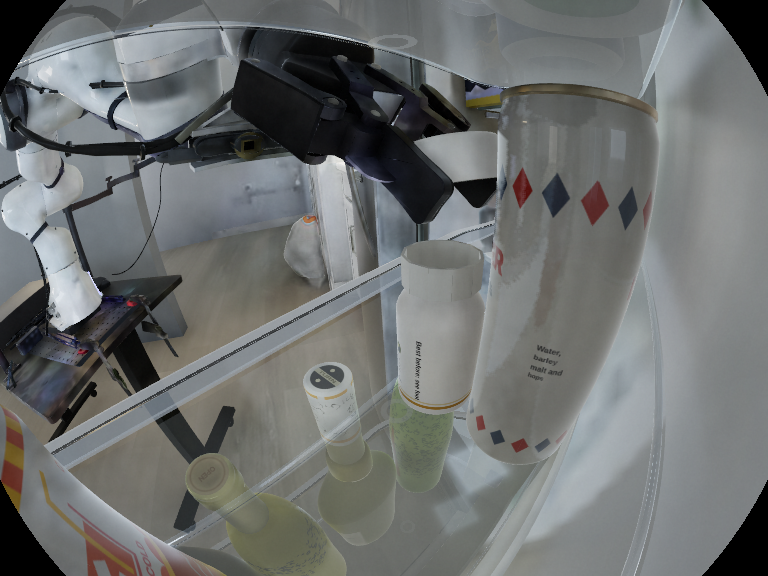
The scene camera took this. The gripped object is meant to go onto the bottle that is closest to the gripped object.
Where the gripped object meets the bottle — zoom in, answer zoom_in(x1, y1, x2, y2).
zoom_in(350, 110, 560, 320)
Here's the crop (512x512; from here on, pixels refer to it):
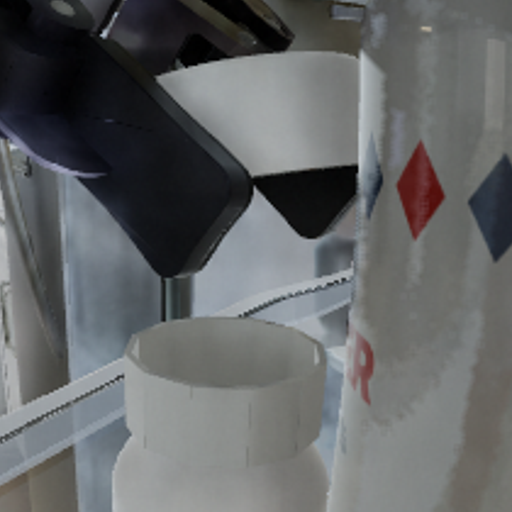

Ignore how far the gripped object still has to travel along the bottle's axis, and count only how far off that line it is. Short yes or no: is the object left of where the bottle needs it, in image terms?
No

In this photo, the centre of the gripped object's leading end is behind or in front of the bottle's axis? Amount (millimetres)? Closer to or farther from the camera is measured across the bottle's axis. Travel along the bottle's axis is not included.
behind, 6 mm

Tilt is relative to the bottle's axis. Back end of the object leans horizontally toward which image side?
Left

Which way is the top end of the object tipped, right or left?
It's tipped left.

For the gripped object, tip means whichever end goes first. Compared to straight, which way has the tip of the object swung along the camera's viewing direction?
Toward the camera

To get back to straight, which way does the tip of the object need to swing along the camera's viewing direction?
Away from the camera
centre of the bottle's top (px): (226, 347)
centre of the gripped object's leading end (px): (260, 175)
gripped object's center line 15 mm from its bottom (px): (245, 95)
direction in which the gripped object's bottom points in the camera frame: [0.19, 0.94, 0.30]

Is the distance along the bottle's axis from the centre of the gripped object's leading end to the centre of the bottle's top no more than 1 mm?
no
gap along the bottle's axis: 31 mm
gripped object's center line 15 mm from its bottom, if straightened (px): (260, 94)
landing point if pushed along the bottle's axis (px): (255, 336)
